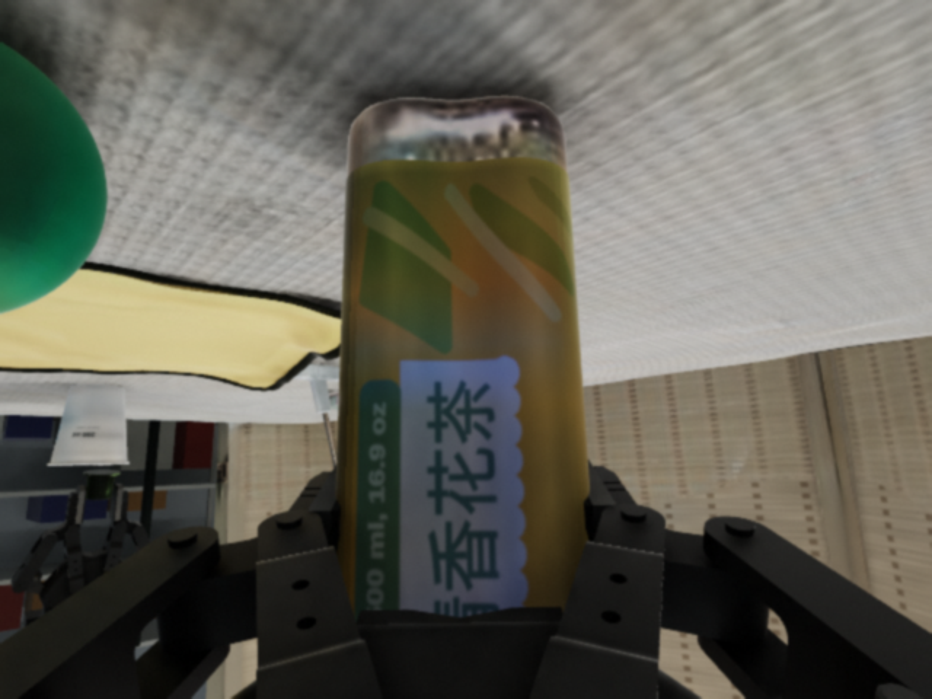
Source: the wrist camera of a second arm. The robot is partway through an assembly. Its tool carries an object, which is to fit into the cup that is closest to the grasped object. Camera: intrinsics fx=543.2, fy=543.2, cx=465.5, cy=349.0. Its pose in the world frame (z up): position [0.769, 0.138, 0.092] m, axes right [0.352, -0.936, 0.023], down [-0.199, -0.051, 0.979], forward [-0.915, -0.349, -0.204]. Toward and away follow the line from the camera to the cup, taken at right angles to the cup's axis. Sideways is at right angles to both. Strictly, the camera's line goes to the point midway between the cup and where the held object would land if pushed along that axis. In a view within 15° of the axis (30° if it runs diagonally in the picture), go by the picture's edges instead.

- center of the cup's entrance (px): [89, 464]
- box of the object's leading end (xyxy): [83, 469, 120, 474]
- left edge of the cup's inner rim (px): [50, 465]
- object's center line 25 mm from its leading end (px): [98, 494]
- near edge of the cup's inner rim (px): [89, 464]
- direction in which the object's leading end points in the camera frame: [0.08, -0.99, 0.07]
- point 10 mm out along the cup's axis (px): [88, 473]
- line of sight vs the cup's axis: 89°
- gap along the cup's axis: 8.4 mm
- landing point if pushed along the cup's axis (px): [102, 464]
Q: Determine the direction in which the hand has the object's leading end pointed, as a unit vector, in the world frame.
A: [0.16, -0.05, -0.99]
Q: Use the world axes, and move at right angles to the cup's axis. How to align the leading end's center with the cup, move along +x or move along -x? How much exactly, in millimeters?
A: Can't tell exactly from this view: probably between 0.0 mm and 24.0 mm +x. I'd look again from closer, or from another side.
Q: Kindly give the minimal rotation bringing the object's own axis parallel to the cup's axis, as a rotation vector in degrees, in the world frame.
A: [3, 9, 0]
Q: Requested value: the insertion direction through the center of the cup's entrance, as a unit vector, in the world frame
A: [0.00, 0.00, -1.00]
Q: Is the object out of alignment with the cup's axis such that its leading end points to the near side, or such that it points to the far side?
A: near side
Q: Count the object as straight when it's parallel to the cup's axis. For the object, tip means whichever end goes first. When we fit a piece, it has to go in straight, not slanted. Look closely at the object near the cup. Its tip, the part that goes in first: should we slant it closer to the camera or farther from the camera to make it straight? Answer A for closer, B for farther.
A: B
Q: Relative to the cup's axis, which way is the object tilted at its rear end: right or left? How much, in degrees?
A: left, 1°
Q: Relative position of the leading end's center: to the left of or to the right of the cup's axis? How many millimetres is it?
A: right, 11.7 mm
